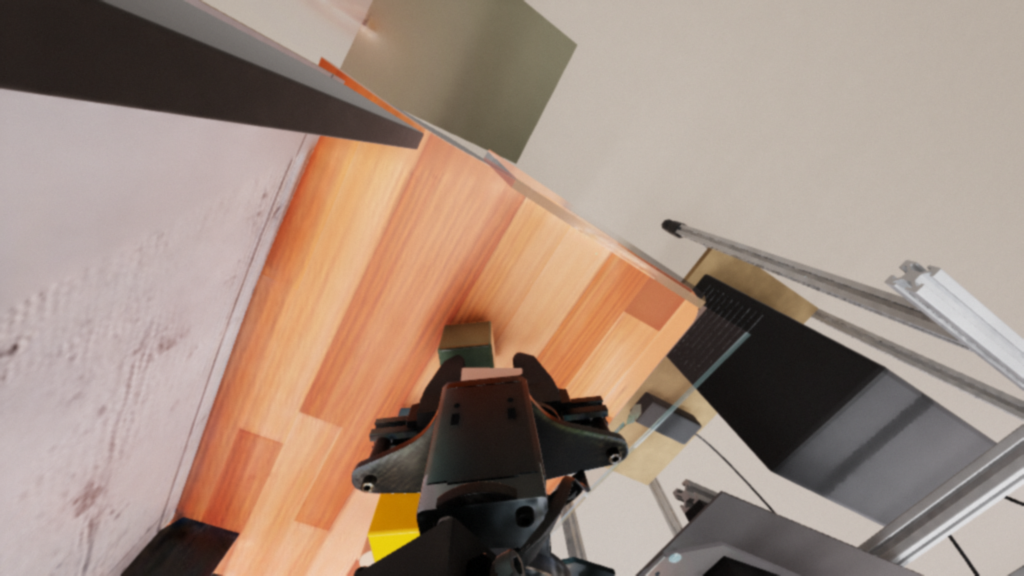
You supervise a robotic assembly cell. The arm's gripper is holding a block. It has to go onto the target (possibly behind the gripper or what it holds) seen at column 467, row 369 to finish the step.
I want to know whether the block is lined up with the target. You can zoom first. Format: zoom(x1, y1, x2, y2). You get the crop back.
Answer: zoom(400, 310, 600, 510)
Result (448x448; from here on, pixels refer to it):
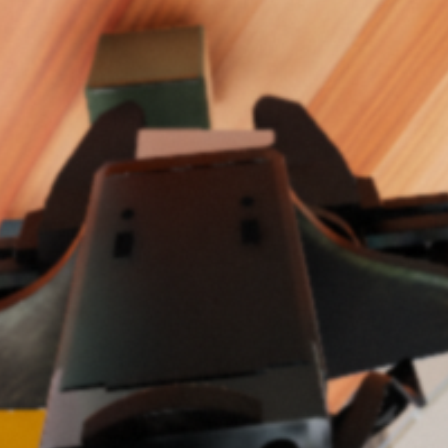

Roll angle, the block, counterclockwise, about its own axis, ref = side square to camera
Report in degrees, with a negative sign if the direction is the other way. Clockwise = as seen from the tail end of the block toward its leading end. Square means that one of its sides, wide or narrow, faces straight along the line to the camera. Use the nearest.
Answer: -3.3

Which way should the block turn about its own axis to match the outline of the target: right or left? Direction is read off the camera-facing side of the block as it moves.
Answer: Left

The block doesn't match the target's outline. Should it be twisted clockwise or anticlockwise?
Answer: anticlockwise

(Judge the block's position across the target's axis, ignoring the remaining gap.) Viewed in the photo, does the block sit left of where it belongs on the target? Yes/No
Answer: No

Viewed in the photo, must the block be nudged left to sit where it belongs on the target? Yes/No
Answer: Yes

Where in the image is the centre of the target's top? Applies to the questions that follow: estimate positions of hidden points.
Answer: (151, 132)

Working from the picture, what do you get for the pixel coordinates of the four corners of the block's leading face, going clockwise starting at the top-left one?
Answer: (138, 126), (273, 127), (264, 232), (137, 233)

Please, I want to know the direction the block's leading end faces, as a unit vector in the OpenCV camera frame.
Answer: [-0.07, -0.37, 0.93]

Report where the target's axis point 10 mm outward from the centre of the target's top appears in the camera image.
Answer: (148, 157)

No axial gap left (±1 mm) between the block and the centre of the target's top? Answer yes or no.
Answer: No

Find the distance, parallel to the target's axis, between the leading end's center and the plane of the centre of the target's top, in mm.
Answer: 19.6 mm

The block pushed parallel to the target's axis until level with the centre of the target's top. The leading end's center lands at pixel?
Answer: (203, 131)

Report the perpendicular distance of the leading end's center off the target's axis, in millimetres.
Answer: 13.1
